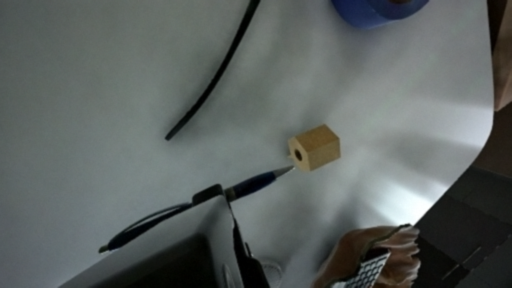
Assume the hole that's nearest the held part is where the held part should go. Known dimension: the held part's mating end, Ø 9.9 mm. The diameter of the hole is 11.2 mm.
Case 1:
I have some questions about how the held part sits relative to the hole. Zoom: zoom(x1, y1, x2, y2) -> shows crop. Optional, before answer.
zoom(220, 120, 320, 220)
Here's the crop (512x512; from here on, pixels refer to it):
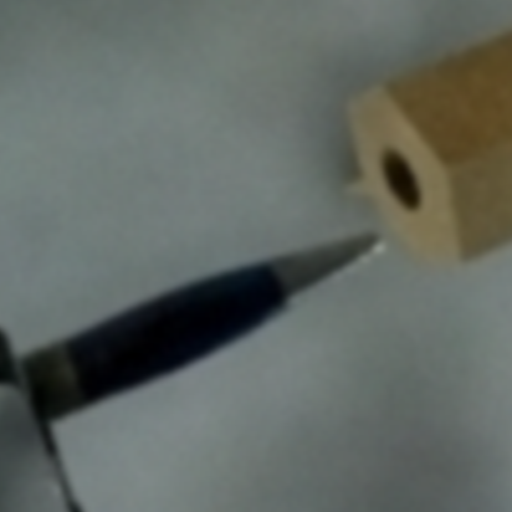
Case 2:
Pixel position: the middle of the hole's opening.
(399, 178)
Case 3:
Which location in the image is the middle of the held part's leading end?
(378, 240)
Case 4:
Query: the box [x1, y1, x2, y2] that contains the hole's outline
[380, 145, 419, 210]
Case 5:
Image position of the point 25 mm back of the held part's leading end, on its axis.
(237, 299)
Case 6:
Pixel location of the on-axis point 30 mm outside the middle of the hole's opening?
(232, 251)
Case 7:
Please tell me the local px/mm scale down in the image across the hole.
6.3
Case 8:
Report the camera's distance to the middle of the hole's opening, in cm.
13.6 cm
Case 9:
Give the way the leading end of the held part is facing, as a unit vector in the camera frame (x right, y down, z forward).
[0.92, -0.34, 0.20]
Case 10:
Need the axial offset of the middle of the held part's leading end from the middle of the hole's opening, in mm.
7
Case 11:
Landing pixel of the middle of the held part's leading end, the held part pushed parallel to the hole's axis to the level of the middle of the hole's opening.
(416, 223)
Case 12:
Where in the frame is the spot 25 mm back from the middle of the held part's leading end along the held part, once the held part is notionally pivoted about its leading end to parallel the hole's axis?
(238, 303)
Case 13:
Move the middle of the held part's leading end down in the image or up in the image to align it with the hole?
up
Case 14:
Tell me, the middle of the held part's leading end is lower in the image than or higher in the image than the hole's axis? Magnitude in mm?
8 mm lower
